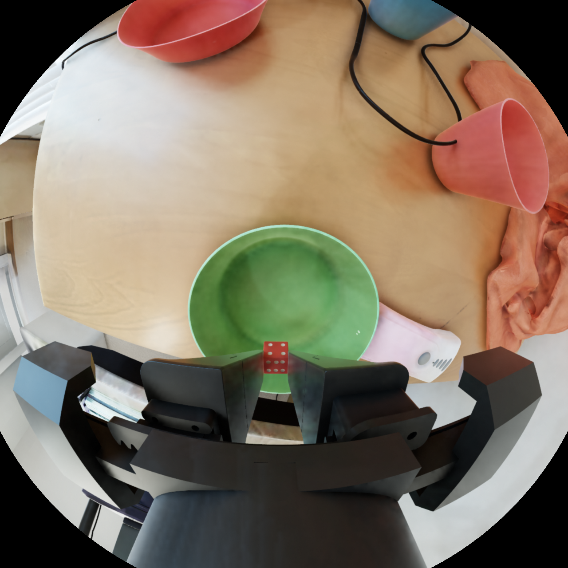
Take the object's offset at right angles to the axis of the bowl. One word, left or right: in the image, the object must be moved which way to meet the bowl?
right

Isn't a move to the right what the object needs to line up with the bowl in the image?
Yes

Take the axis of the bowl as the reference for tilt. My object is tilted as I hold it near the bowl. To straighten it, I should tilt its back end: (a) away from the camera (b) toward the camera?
b

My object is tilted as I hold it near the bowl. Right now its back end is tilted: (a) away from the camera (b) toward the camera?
a

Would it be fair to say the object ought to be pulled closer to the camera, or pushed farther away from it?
pulled

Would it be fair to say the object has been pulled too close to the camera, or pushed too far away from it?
pushed
